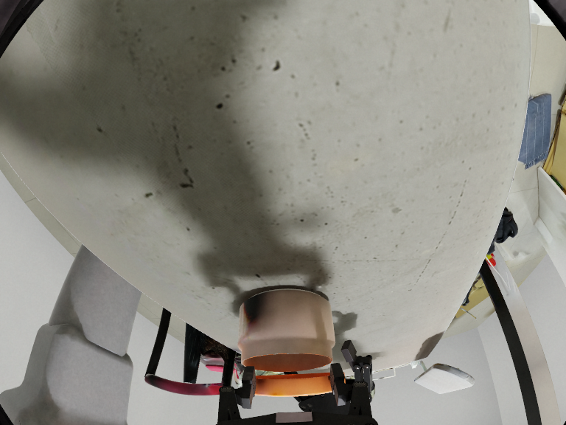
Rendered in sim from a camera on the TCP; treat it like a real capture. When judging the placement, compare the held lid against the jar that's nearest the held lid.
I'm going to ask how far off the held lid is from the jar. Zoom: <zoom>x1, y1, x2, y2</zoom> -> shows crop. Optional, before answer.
<zoom>190, 205, 410, 425</zoom>
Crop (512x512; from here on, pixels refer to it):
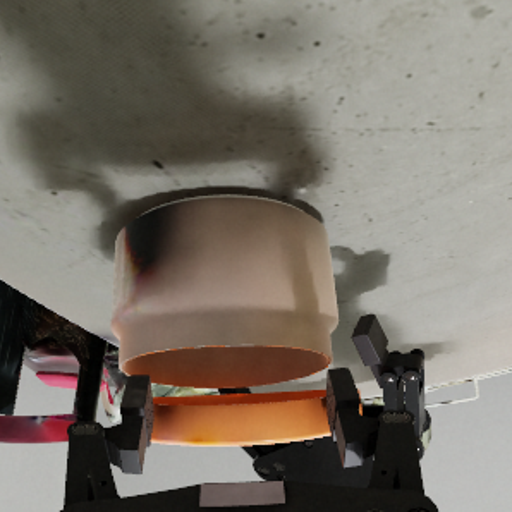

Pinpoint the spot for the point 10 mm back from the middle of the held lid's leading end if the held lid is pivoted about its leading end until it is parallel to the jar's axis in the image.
(242, 422)

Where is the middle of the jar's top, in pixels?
(226, 370)

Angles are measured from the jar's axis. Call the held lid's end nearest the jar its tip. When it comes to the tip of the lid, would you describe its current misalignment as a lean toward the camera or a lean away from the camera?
Toward

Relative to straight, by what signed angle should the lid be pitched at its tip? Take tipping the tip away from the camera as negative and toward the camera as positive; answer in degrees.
-12.2°

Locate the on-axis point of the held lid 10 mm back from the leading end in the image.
(242, 422)

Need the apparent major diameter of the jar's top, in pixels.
214

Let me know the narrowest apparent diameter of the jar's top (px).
44

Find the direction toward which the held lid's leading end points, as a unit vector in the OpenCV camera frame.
[-0.03, -0.84, 0.55]

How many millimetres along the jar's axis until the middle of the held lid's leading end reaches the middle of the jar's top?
12.0 mm

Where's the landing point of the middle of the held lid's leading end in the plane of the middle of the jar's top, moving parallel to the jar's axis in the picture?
(240, 369)

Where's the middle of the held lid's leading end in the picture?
(241, 398)

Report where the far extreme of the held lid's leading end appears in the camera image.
(240, 393)
